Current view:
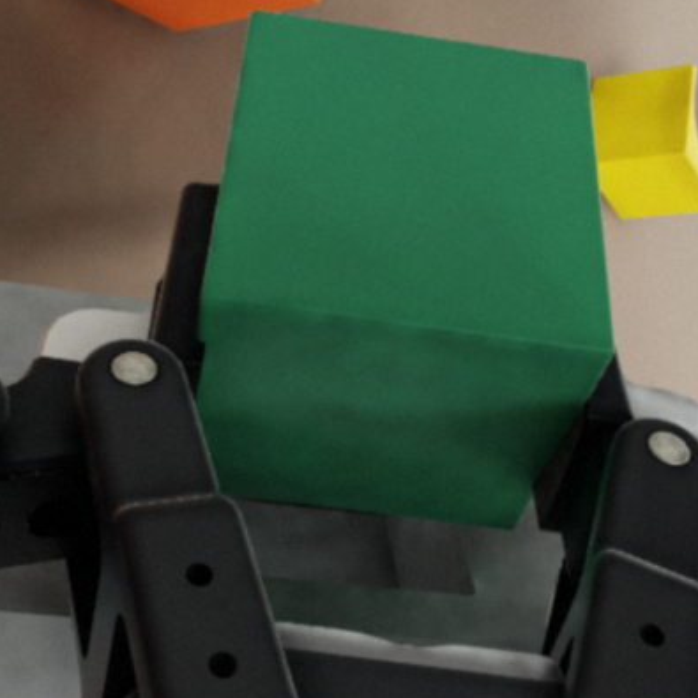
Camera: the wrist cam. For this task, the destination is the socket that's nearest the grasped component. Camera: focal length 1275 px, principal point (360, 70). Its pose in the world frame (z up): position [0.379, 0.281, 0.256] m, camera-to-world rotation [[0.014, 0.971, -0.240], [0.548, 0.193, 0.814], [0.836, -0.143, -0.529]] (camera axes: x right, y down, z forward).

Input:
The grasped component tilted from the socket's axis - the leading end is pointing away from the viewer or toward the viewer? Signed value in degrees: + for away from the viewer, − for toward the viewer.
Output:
28
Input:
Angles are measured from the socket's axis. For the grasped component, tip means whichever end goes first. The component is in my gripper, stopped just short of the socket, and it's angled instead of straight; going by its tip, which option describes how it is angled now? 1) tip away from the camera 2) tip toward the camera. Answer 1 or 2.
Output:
1
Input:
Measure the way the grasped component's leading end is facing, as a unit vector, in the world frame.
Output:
[0.49, 0.62, -0.60]
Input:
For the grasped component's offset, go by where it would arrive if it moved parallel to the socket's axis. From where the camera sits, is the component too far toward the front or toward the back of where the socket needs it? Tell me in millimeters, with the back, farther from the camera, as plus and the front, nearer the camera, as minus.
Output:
+7.9 mm
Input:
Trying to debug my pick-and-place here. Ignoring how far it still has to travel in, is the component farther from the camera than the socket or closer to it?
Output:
Farther
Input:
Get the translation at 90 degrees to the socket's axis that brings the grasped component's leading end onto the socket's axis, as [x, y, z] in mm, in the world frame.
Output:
[2.1, -10.2, -2.9]
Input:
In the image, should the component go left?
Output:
Yes
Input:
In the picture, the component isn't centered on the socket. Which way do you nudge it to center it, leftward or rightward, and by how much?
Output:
Leftward, 7.5 mm
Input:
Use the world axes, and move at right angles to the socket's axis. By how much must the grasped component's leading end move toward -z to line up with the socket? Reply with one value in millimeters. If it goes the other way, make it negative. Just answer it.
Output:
2.9
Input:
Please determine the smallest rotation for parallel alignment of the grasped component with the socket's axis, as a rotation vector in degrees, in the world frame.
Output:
[-6, -16, -22]
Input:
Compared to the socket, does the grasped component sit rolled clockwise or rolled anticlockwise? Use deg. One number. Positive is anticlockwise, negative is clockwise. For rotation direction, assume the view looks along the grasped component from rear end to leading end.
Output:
-5
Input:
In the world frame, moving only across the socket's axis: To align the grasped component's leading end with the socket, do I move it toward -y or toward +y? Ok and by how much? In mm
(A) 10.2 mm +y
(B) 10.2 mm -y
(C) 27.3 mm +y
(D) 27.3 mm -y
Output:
B
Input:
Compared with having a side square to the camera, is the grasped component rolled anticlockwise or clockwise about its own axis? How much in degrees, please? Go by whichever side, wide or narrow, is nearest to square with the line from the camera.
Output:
Anticlockwise, 11°
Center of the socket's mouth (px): (284, 462)
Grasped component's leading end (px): (358, 362)
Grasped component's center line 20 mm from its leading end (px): (380, 288)
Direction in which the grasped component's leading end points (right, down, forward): [-0.16, 0.69, 0.71]
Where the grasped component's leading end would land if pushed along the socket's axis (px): (338, 445)
